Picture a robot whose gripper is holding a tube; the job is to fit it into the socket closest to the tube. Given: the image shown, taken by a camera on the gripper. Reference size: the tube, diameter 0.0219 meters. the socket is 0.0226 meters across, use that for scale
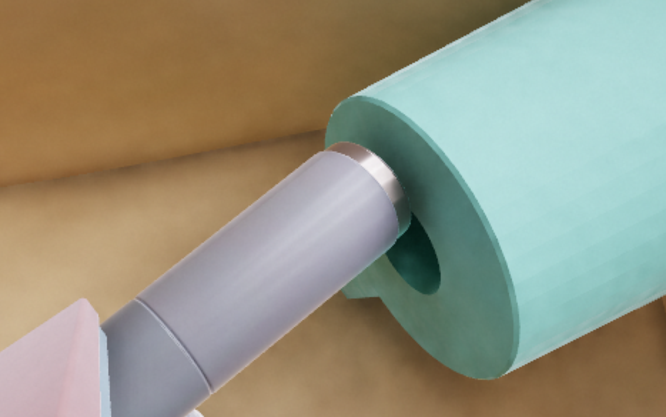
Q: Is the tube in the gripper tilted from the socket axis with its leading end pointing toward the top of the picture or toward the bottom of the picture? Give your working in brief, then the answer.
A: Leading end at (366, 189)
50 mm back along its center line: (156, 358)
If it were straight, that would be at (126, 314)
The difference has a component of 53.9 px toward the bottom of the picture
At about 5.5 px/mm, that's 53.9 / 5.5 = 9.8 mm
Its tail end leans asin(9.8 / 50) = 11° that way, so its leading end points toward the top of the picture
So: Up
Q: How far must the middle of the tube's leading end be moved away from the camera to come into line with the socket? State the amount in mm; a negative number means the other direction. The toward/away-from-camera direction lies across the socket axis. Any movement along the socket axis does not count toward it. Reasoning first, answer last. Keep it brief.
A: Leading end at (366, 189), socket at (404, 244)
Gap along the axis ≈ 4.8 mm
Pushed straight in, it lands at (390, 177)
Its miss has a component of 19.2 px nearer to the camera
Scale that way ≈ 2.17 px/mm
Offset = 19.2 / 2.17 = 8.8 mm
So: 8.8
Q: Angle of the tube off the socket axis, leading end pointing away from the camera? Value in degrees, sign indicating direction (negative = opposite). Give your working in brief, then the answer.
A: If it were straight, the tube would be seen about 69° from end-on
It's seen about 61° from end-on
Its tail end leans 69 - 61 = 8° nearer to the camera, so its leading end points further from the camera
So: 8
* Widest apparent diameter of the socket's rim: 115 px
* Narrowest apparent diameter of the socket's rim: 46 px
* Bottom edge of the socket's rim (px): (430, 294)
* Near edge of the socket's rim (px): (427, 235)
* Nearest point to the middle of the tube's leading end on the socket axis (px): (382, 255)
